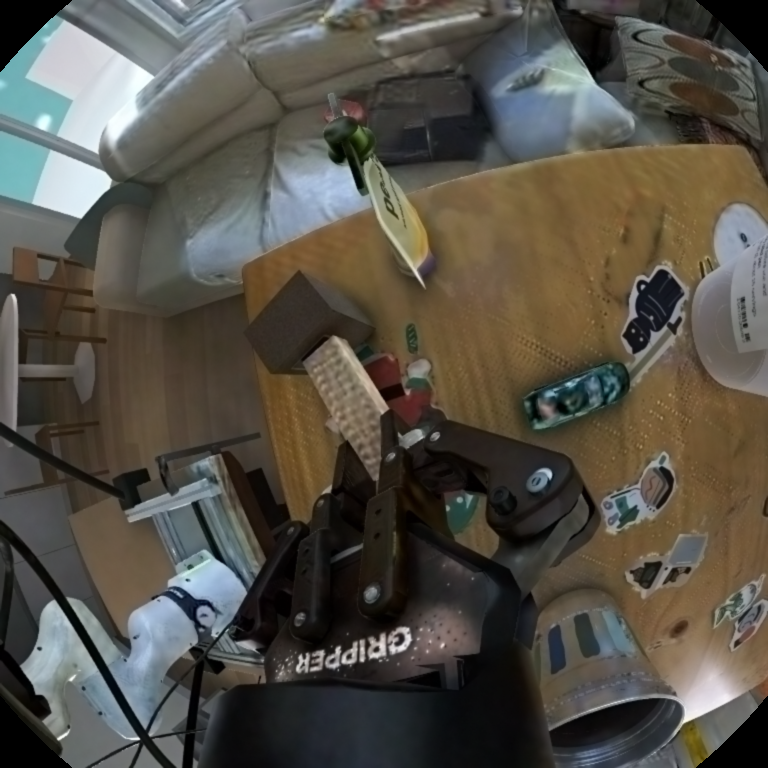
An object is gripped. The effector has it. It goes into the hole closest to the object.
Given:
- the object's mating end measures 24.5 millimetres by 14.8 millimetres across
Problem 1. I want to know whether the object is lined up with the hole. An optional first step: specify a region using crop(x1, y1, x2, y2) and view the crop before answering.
crop(240, 310, 460, 530)
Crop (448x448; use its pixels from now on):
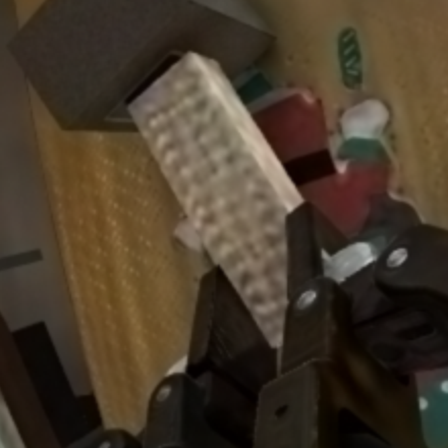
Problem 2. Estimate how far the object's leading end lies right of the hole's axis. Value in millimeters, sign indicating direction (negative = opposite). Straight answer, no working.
+5.1
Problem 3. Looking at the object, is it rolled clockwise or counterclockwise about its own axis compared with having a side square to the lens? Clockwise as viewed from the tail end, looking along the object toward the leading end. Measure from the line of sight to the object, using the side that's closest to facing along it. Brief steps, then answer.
Across its leading end, its midline runs from [140, 110] to [203, 55]
Square to the camera, that would run from [133, 106] to [209, 60]
So it's rolled about 23° counterclockwise
Final answer: counterclockwise
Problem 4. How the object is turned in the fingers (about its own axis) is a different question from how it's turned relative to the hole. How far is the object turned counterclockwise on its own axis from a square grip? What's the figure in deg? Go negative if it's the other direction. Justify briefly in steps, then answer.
Across its leading end, its midline runs from [140, 110] to [203, 55]
Square in the fingers, that would run from [139, 110] to [204, 55]
So it's rolled about 2° counterclockwise
Final answer: +2
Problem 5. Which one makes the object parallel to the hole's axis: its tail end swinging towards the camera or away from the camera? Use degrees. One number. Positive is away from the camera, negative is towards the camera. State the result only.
+5
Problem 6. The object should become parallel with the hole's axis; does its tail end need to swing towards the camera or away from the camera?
away
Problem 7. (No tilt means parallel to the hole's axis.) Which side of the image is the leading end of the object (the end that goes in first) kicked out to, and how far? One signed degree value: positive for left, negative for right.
-7°
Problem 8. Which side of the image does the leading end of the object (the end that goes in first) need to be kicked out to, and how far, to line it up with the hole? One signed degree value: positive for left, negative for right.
7°
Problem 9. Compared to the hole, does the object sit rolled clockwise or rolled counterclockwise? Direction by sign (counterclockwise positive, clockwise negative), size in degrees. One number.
+2
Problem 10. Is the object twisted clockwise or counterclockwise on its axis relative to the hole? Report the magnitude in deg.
2° counterclockwise
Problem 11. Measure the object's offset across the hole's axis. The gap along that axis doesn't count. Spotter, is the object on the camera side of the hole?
Yes
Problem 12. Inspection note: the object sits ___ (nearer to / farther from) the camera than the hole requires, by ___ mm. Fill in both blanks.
Nearer to, 12.2 mm
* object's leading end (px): [171, 83]
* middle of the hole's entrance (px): [152, 88]
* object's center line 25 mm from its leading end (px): [215, 157]
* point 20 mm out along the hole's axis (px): [192, 140]
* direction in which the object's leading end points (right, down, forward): [-0.52, -0.81, 0.27]
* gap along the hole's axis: 7.1 mm
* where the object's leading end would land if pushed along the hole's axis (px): [156, 64]
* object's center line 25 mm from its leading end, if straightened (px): [225, 153]
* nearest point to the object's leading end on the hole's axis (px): [166, 106]
